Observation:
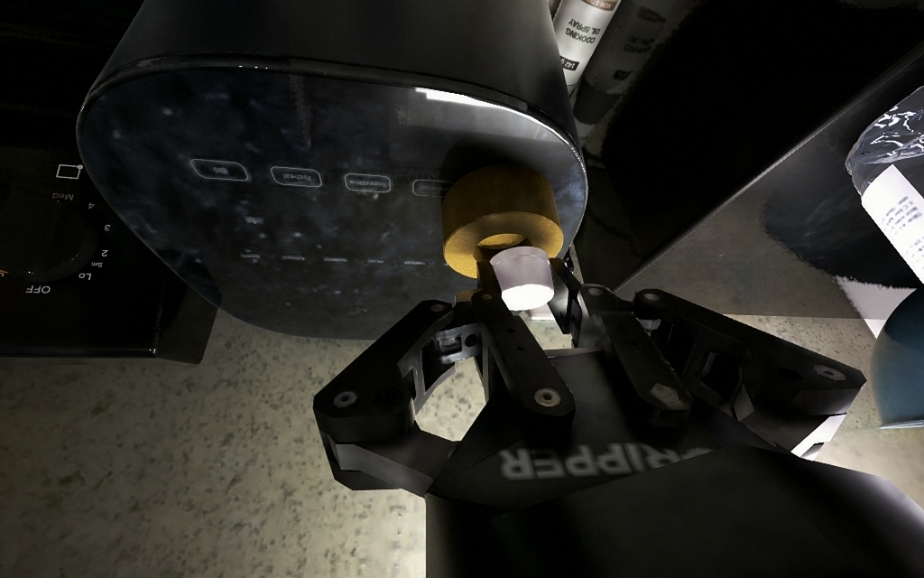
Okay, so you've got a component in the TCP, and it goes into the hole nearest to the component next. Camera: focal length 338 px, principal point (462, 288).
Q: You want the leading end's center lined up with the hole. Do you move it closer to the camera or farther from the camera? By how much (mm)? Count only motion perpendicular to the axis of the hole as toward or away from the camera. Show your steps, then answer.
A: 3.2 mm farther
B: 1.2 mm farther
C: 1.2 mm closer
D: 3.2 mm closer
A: Leading end at (518, 262), hole at (502, 251)
Gap along the axis ≈ 9.5 mm
Pushed straight in, it lands at (515, 246)
Its miss has a component of 3.4 px closer to the camera
Scale that way ≈ 1.07 px/mm
Offset = 3.4 / 1.07 = 3.2 mm
Answer: A
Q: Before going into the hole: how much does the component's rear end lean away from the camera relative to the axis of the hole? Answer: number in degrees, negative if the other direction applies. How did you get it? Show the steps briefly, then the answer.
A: If it were straight, the component would be seen about 59° from end-on
It's seen about 61° from end-on
Its rear end leans 61 - 59 = 2° farther from the camera, so its leading end points closer to the camera
Answer: 2
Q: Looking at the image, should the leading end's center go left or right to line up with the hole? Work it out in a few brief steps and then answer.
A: Leading end at (518, 262), hole at (502, 251)
Gap along the axis ≈ 9.5 mm
Pushed straight in, it lands at (515, 246)
Its miss has a component of 13.9 px right
Scale that way ≈ 1.99 px/mm
Offset = 13.9 / 1.99 = 7.0 mm
Answer: left
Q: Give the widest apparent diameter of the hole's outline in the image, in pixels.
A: 61
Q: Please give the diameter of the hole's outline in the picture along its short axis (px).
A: 33
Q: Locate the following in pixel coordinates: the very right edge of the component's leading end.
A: (548, 258)
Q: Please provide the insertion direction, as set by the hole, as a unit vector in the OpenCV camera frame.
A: [-0.05, -0.89, 0.46]
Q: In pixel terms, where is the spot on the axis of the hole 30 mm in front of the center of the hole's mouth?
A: (509, 304)
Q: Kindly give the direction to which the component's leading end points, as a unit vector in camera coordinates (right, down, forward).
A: [-0.05, -0.90, 0.44]
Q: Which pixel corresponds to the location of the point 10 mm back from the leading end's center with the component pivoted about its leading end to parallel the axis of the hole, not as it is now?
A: (521, 280)
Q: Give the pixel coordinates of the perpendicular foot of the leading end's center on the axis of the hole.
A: (504, 267)
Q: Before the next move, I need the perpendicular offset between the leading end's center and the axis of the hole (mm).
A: 7.7
